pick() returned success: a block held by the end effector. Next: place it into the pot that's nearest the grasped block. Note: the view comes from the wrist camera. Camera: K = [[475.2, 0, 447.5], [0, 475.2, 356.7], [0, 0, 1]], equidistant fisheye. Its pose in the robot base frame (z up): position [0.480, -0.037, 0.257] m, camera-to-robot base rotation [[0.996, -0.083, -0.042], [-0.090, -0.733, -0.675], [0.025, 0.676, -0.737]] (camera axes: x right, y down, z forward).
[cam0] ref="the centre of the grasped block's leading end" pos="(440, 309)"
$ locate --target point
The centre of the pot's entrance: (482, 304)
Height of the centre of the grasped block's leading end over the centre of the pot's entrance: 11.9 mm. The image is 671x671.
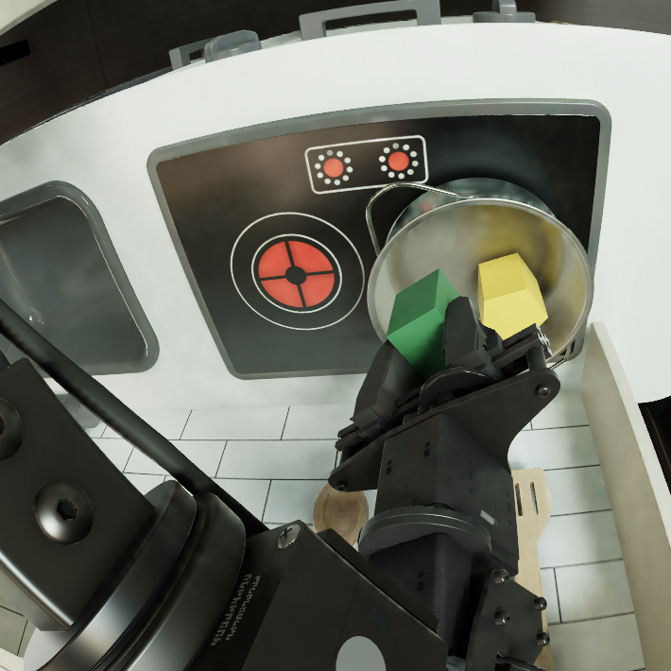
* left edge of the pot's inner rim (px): (374, 313)
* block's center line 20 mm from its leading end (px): (438, 332)
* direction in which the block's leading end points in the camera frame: [0.03, -0.61, 0.79]
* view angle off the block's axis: 32°
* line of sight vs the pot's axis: 37°
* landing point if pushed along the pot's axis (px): (439, 296)
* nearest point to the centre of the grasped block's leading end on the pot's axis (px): (484, 318)
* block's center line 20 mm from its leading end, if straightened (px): (440, 335)
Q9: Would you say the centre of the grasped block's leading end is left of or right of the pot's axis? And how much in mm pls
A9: 21.6 mm left
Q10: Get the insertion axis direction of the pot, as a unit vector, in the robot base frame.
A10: [0.00, 0.00, -1.00]
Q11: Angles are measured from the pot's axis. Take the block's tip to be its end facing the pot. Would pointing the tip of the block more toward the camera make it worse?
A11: No
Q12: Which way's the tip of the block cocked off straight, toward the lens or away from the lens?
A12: Away
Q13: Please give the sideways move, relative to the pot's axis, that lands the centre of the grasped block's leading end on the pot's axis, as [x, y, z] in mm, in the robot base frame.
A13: [21.6, -7.8, 0.0]
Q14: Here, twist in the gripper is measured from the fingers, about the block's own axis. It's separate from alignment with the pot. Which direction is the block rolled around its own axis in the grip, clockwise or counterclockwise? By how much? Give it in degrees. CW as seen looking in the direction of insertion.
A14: 2° clockwise
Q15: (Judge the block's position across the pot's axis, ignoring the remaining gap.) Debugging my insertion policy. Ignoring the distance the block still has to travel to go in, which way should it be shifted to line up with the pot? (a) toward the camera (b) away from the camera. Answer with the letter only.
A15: b
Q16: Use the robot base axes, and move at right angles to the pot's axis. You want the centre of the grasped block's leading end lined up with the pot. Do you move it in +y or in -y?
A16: -y
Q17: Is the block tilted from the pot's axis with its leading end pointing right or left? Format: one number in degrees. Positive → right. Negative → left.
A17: +3
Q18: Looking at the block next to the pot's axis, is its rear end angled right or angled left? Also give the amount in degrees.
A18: 3° left
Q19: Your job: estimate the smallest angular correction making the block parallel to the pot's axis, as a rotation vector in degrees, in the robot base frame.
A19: [5, 3, 0]
